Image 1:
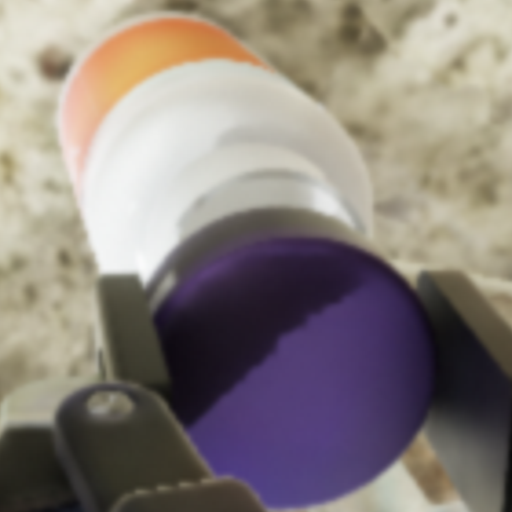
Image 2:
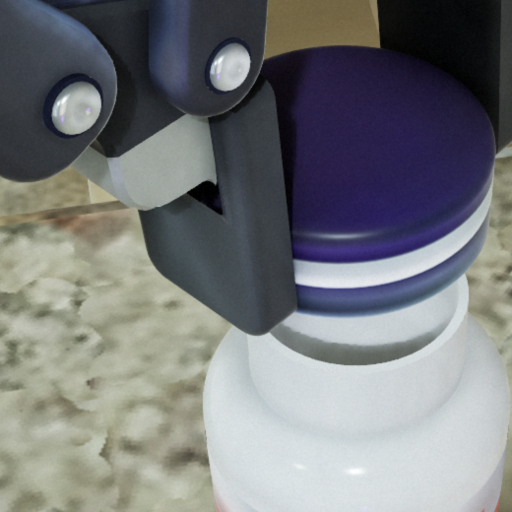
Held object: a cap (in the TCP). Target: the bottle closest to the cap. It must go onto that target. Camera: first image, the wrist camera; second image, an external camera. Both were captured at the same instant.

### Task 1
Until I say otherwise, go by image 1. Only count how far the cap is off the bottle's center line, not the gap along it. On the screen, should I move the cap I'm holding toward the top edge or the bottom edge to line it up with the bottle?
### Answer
top
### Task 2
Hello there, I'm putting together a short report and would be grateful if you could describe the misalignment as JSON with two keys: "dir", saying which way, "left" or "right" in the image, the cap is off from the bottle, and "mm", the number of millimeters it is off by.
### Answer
{"dir": "left", "mm": 4.4}
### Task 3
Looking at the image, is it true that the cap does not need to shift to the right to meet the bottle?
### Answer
No
